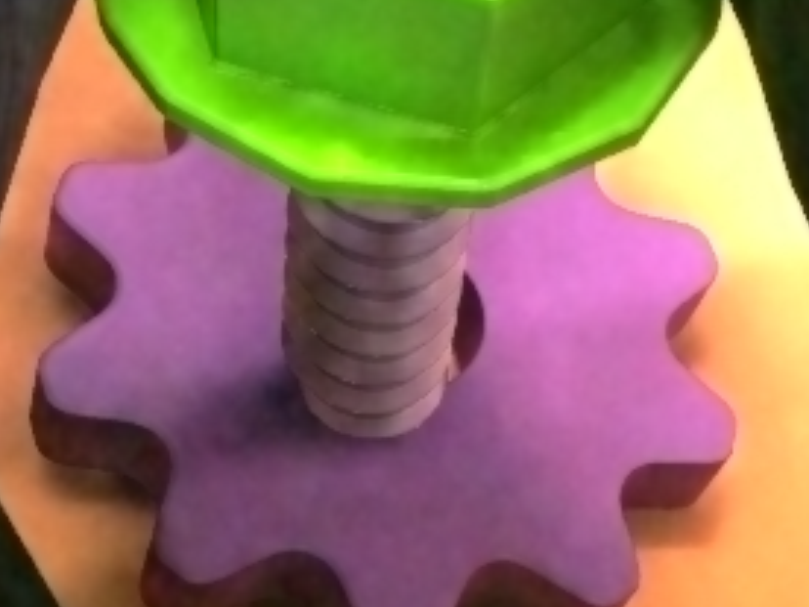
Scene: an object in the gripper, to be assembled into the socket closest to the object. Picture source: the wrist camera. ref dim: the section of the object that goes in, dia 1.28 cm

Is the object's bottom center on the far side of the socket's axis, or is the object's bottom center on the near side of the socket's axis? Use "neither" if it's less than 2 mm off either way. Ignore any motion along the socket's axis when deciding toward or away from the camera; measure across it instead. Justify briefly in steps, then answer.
Bottom at (370, 373), socket at (397, 310)
Gap along the axis ≈ 2.2 mm
Pushed straight in, it lands at (364, 387)
Its miss has a component of 83.5 px to the near side
Scale that way ≈ 11.67 px/mm
Offset = 83.5 / 11.67 = 7.2 mm
Answer: near side
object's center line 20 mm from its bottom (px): (387, 221)
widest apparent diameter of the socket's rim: 180 px
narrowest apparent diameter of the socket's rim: 152 px
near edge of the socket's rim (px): (367, 383)
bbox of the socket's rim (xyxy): [309, 234, 483, 390]
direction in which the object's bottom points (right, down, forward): [-0.09, 0.52, 0.85]
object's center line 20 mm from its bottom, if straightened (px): (431, 229)
